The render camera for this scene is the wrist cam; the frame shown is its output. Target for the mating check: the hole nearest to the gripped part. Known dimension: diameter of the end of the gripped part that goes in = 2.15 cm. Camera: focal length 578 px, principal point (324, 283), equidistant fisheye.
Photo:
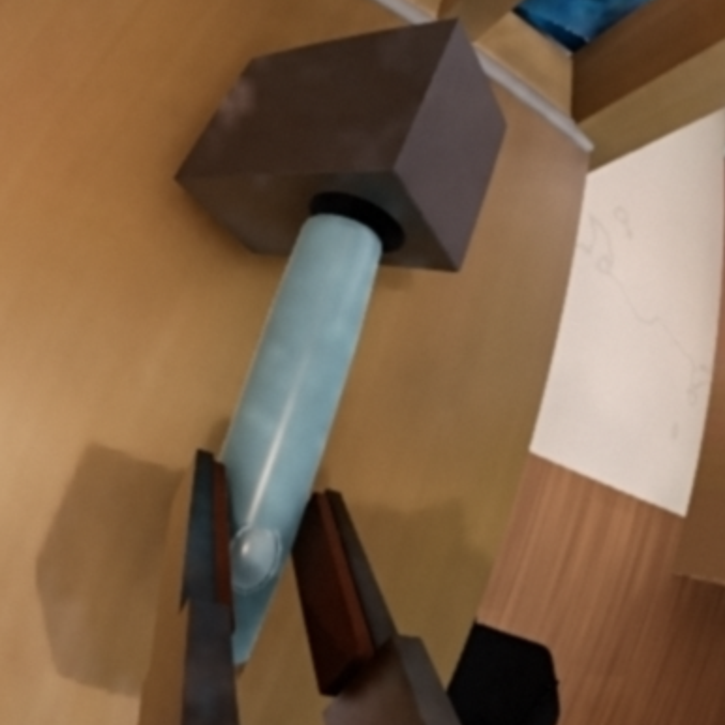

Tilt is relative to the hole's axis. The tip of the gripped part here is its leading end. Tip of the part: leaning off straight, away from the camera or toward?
Toward
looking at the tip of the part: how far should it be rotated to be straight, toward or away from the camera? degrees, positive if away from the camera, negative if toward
+7°
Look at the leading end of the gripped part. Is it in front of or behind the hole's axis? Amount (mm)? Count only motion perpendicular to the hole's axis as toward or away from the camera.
In front, 5.1 mm
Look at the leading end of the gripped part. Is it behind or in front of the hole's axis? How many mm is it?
In front, 5.1 mm
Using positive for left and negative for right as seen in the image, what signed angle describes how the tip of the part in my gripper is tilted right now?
6°
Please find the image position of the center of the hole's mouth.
(356, 223)
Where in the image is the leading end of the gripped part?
(345, 228)
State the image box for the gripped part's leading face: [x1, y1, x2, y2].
[309, 210, 382, 244]
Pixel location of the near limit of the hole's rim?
(367, 200)
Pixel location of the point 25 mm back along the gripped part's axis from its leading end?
(313, 325)
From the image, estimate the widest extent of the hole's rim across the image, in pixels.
104 px
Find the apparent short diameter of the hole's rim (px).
47 px
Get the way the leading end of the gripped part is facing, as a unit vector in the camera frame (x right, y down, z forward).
[0.30, -0.92, 0.24]
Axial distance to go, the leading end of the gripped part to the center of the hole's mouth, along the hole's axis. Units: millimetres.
5.0 mm
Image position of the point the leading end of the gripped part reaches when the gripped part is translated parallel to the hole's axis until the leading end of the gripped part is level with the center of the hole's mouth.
(352, 211)
